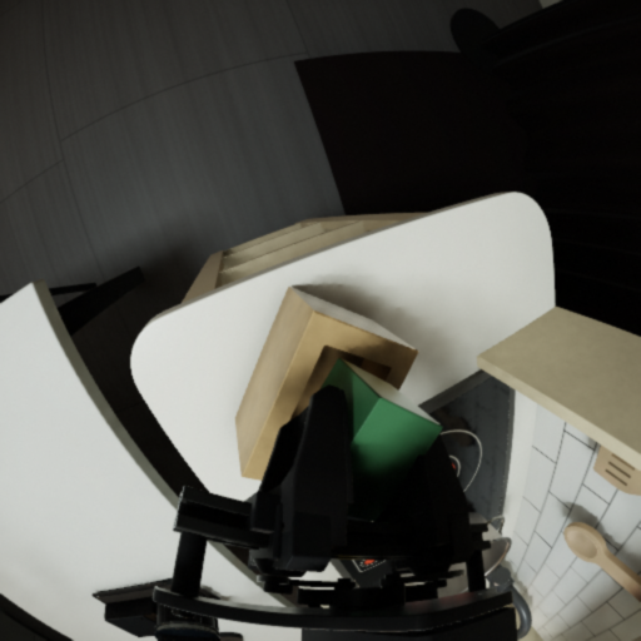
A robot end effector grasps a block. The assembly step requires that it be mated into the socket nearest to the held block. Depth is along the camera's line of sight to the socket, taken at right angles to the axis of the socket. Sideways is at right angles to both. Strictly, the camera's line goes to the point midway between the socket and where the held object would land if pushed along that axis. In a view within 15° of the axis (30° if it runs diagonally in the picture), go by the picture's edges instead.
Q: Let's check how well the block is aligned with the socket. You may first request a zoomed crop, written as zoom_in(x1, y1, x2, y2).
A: zoom_in(170, 310, 420, 560)
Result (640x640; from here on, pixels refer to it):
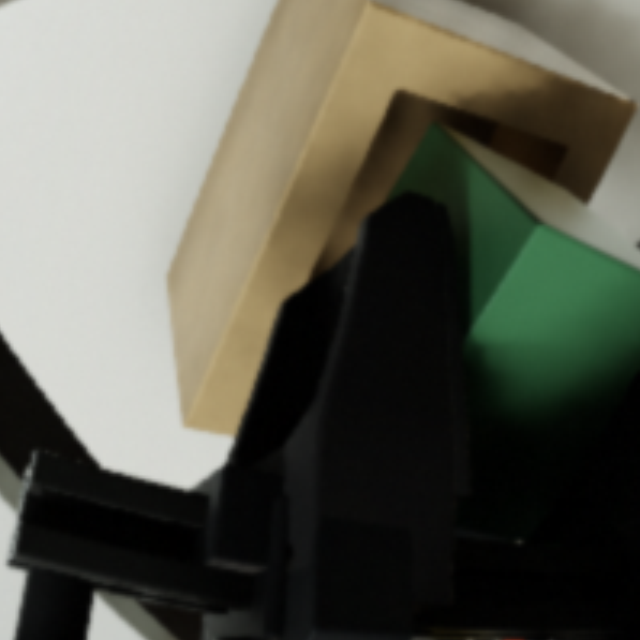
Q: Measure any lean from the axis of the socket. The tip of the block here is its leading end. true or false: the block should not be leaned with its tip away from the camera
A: true
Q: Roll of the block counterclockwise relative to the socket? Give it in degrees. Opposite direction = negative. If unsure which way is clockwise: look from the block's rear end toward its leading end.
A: -8
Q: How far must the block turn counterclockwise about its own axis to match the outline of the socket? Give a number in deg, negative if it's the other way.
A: 8
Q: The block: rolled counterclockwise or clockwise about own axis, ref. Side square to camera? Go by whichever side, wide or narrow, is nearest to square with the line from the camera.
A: counterclockwise
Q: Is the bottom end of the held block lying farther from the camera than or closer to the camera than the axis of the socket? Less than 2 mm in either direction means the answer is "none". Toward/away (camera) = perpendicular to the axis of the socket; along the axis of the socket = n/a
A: none
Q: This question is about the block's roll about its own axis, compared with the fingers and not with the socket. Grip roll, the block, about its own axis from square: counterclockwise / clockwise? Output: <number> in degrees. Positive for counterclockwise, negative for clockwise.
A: -7
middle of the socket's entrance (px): [427, 244]
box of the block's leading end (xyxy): [300, 118, 567, 388]
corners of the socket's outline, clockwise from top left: [396, 87], [570, 146], [450, 368], [281, 336]
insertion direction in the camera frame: [-0.28, -0.28, 0.92]
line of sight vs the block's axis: 31 degrees
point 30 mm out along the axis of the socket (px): [503, 362]
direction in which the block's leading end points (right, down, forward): [-0.24, -0.17, 0.96]
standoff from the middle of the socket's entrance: 4.8 mm
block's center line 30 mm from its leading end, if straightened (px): [518, 390]
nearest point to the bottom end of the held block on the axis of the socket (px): [437, 260]
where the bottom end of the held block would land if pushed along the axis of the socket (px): [426, 248]
